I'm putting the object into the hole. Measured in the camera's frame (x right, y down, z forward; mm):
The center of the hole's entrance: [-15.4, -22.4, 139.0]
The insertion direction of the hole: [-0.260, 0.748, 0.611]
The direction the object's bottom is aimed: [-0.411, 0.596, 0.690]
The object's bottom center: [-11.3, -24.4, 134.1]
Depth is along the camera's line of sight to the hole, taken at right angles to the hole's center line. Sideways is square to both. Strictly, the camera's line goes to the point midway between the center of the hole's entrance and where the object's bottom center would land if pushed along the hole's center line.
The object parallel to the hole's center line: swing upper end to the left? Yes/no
Yes
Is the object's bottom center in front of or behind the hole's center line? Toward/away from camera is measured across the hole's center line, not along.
In front
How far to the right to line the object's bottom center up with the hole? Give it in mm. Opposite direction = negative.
-3
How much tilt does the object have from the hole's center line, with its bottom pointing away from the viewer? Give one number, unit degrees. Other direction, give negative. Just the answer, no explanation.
9
